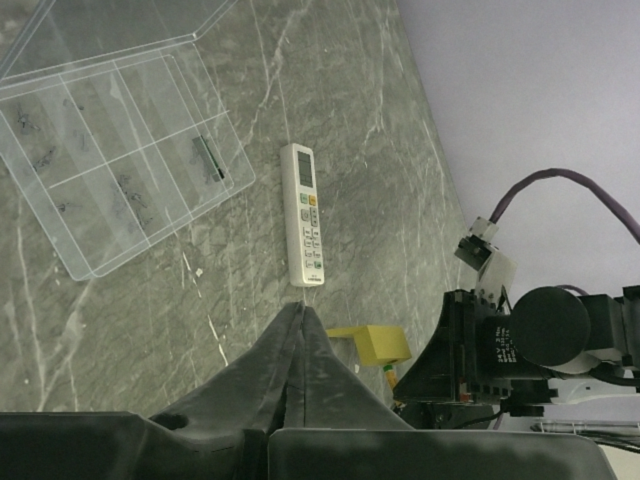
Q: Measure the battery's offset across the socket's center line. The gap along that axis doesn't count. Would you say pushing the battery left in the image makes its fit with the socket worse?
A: Yes
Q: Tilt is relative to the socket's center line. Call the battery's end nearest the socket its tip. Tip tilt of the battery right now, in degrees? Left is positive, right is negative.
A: +4°
